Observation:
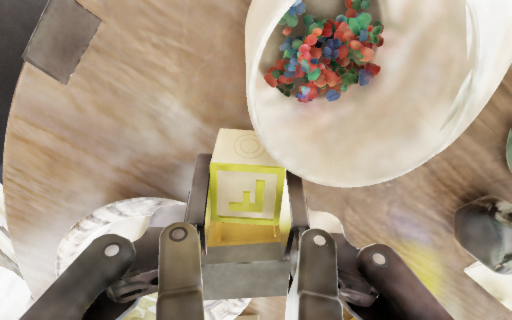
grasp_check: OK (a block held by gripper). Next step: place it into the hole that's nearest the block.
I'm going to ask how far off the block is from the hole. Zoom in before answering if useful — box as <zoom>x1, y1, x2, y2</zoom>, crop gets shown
<zoom>150, 110, 350, 310</zoom>
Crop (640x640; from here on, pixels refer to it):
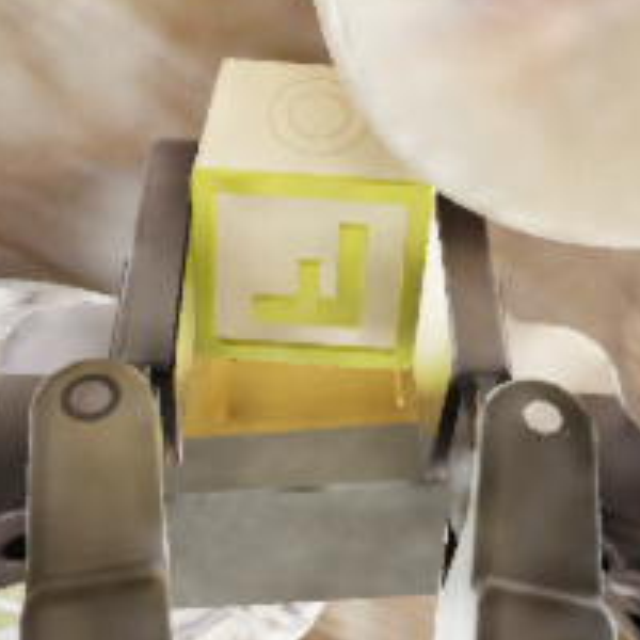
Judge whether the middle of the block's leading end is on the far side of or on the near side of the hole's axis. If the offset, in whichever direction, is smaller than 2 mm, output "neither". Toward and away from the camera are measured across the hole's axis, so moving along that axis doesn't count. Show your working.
Leading end at (309, 291), hole at (304, 341)
Gap along the axis ≈ 19.3 mm
Pushed straight in, it lands at (320, 389)
Its miss has a component of 49.0 px to the near side
Scale that way ≈ 4.35 px/mm
Offset = 49.0 / 4.35 = 11.3 mm
So: Near side
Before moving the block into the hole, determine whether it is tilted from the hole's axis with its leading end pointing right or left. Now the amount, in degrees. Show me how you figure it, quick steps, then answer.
Leading end at (309, 291)
20 mm back along its center line: (317, 174)
If it were straight, that would be at (296, 174)
The difference has a component of 21.5 px right
At about 7.47 px/mm, that's 21.5 / 7.47 = 2.9 mm
Its tail end leans asin(2.9 / 20) = 8° that way, so its leading end points left
So: 8° left
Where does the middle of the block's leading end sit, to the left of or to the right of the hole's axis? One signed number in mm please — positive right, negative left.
1.7
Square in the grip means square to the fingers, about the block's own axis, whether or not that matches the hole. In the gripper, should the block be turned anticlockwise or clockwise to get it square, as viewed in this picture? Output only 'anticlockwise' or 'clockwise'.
anticlockwise
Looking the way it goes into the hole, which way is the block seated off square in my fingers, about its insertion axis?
Clockwise
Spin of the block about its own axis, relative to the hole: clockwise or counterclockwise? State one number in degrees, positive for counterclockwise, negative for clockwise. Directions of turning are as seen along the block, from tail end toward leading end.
-2
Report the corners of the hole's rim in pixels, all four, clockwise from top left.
(220, 286), (390, 274), (402, 407), (203, 420)
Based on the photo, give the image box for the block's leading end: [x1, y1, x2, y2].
[194, 221, 412, 373]
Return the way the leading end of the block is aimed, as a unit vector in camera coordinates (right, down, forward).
[-0.07, 0.85, 0.52]
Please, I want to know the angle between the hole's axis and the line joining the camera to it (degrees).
49
